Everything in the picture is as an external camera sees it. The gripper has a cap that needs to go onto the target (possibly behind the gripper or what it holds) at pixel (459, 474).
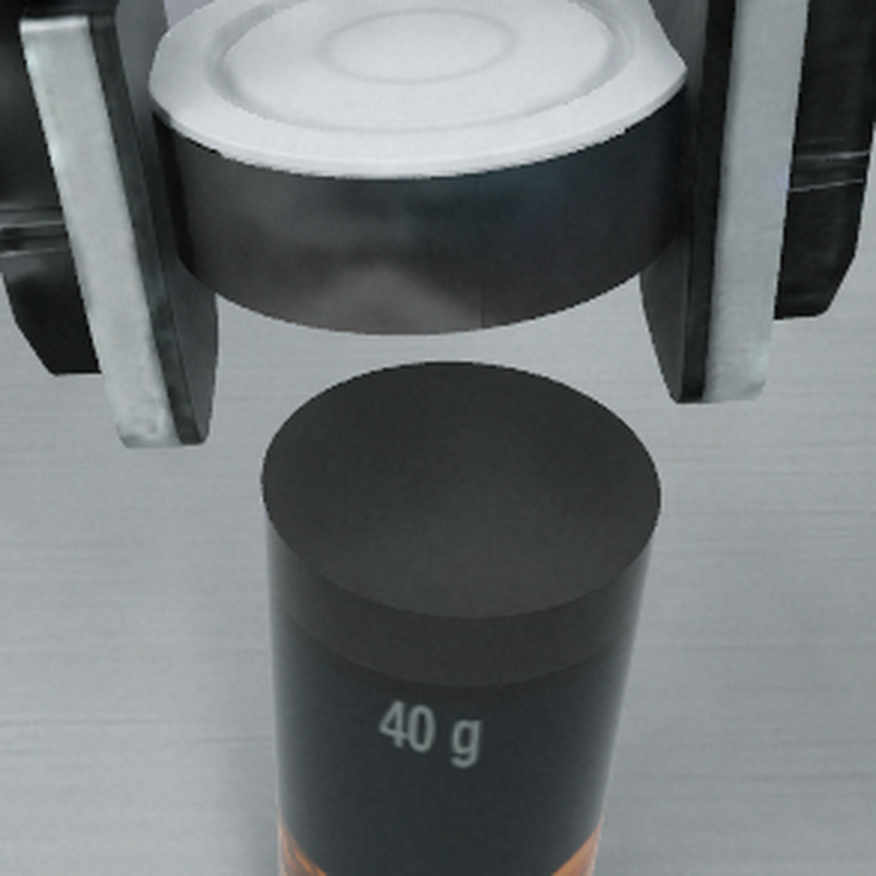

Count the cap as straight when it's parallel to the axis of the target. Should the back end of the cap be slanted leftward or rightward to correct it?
It should be slanted rightward.
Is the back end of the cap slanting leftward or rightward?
It slants leftward.
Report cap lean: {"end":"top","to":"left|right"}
{"end":"top","to":"left"}
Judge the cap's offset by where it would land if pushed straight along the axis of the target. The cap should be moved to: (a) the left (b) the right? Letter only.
b
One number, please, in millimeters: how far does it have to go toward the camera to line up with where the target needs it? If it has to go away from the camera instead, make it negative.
-10.4 mm
